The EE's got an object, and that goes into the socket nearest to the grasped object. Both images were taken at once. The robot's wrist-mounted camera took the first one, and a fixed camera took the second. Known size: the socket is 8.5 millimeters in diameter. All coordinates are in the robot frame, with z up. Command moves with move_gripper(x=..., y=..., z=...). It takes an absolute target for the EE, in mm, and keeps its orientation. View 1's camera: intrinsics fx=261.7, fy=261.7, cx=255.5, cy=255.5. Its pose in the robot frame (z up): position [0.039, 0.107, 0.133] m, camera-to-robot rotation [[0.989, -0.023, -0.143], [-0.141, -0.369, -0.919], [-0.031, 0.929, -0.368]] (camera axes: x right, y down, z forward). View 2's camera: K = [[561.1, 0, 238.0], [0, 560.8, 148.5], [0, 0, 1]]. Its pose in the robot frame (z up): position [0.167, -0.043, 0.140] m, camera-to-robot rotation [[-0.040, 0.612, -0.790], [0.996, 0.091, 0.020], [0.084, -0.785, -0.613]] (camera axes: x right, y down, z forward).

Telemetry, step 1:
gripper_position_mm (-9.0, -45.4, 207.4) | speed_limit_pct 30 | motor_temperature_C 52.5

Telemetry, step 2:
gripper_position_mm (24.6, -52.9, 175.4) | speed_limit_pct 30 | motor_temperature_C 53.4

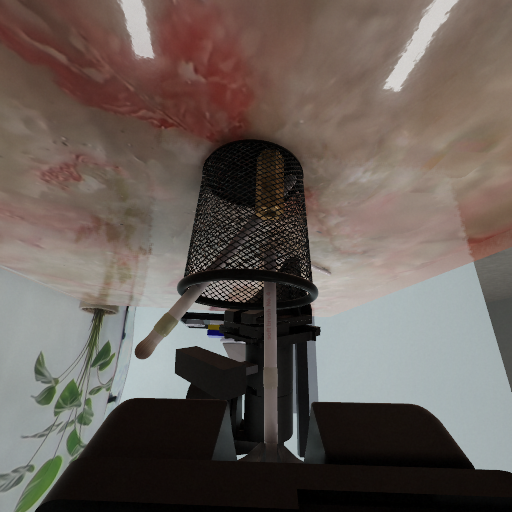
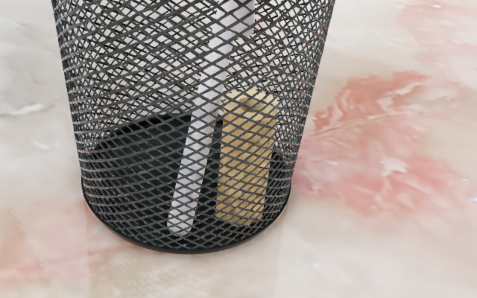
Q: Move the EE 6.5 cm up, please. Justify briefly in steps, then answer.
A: Now at (24.6, -52.9, 175.4)
Move by (0.0, 0.0, 65.0)
x: 24.6 + 0.0 = 24.6
y: -52.9 + 0.0 = -52.9
z: 175.4 + 65.0 = 240.4
So: move_gripper(x=24.6, y=-52.9, z=240.4)
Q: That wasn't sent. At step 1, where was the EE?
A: (-9.0, -45.4, 207.4)
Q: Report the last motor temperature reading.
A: 53.4 C
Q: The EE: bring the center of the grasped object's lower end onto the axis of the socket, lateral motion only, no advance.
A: move_gripper(x=24.7, y=-47.9, z=175.4)
